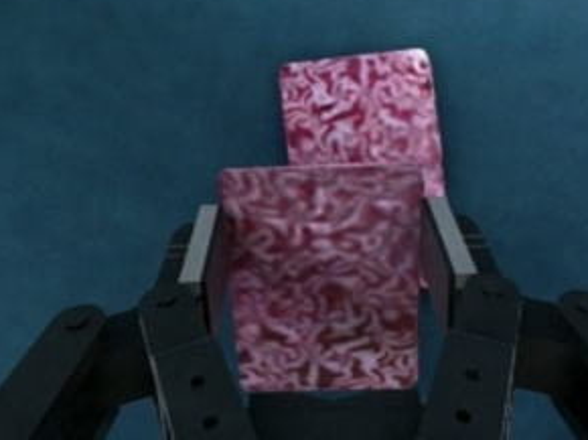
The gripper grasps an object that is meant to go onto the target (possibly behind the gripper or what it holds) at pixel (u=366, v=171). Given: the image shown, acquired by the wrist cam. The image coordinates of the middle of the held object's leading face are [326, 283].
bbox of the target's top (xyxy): [278, 46, 459, 296]
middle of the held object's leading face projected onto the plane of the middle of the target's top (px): [334, 248]
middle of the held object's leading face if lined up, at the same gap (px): [365, 189]
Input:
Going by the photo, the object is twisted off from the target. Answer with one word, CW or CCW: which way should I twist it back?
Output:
CCW
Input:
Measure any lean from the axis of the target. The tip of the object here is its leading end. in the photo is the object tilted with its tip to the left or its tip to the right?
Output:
left
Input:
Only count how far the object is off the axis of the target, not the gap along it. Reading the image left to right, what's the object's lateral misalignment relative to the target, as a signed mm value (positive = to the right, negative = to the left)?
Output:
-12.4 mm
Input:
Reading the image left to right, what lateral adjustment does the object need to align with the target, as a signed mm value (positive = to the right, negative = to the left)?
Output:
+12.4 mm
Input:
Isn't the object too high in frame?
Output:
No
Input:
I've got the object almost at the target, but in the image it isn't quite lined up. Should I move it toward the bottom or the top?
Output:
top
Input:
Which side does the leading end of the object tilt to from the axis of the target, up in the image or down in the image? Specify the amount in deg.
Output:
26° up
